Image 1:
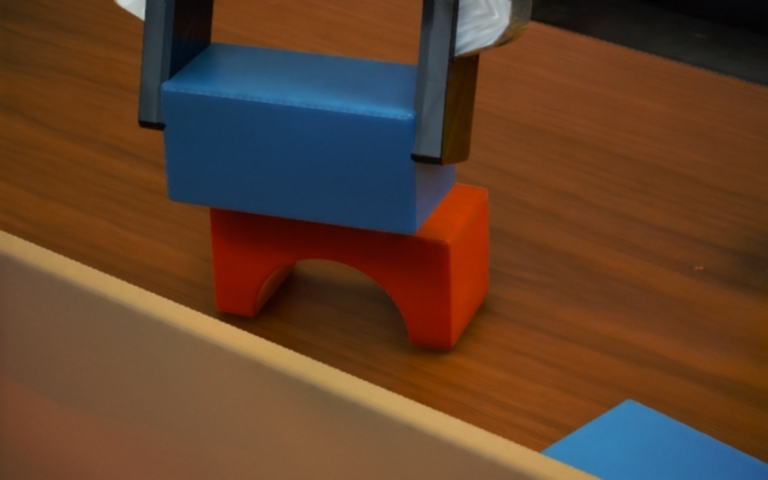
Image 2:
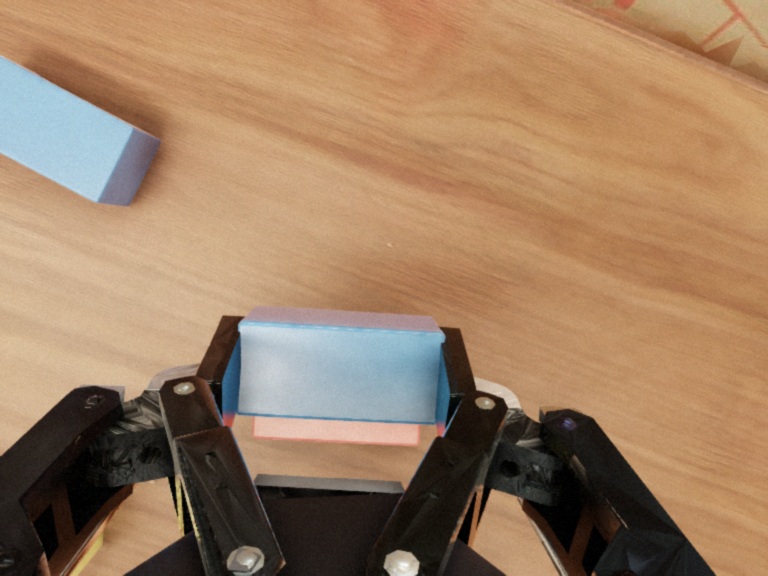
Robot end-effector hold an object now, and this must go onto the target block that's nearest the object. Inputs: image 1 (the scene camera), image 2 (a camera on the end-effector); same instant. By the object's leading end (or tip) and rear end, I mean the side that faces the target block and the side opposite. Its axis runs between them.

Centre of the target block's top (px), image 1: (349, 195)
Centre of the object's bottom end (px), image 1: (311, 194)
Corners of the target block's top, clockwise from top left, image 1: (255, 151), (489, 186), (451, 242), (208, 204)
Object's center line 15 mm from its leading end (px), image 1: (309, 133)
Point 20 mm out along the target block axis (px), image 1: (347, 118)
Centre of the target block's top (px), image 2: (337, 403)
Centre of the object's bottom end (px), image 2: (342, 351)
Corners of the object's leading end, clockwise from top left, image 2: (253, 304), (434, 315), (427, 396), (250, 387)
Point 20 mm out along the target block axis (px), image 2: (334, 420)
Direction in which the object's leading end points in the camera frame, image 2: [-0.05, -0.12, 0.99]
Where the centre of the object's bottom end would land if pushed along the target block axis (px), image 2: (343, 345)
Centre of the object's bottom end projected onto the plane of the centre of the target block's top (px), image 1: (313, 234)

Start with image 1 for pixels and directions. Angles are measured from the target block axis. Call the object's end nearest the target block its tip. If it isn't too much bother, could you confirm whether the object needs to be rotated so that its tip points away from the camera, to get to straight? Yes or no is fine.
Yes

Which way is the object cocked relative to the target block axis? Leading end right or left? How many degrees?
1° right

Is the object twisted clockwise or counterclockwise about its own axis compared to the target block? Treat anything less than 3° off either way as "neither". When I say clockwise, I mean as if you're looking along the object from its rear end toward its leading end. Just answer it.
neither

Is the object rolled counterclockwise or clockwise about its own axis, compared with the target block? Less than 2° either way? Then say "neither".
neither

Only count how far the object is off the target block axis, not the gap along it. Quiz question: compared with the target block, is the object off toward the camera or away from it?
Toward it

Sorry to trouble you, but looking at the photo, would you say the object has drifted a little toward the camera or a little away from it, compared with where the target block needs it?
toward

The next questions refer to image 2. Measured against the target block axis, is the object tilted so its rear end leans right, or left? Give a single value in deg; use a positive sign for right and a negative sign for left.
1
